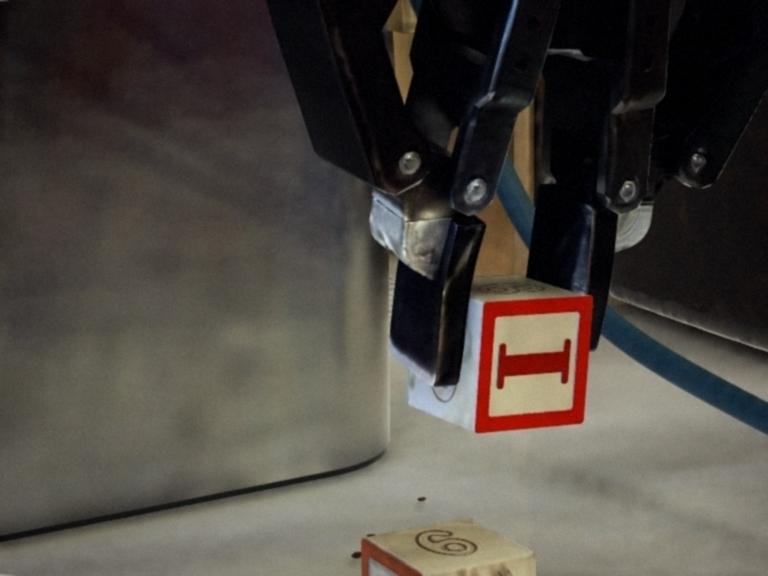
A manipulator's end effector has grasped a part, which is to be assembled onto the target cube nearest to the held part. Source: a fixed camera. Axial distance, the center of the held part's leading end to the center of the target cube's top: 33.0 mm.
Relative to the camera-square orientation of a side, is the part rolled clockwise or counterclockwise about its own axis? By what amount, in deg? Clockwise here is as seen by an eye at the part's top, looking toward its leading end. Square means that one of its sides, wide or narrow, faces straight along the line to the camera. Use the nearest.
Counterclockwise, 33 degrees
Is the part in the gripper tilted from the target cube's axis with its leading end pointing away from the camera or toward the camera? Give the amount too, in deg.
Toward, 4 degrees
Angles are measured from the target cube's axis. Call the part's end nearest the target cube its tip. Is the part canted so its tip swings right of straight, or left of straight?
Left
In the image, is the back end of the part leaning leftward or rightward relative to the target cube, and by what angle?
Rightward, 3°
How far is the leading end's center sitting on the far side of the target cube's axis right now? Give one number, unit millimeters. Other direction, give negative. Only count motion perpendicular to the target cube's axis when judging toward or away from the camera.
-4.5
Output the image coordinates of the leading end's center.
(493, 414)
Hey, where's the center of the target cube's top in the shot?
(447, 544)
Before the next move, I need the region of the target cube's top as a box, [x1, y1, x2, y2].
[359, 516, 537, 575]
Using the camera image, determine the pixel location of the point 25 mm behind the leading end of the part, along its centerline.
(499, 307)
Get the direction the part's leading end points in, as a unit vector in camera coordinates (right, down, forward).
[-0.05, 0.98, 0.17]
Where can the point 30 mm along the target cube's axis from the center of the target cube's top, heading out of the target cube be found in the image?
(447, 421)
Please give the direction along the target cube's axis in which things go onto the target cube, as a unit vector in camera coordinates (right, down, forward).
[0.01, 0.97, 0.23]
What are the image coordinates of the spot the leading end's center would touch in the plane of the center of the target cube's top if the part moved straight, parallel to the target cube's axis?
(493, 551)
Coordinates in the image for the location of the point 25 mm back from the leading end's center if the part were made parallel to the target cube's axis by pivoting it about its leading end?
(494, 308)
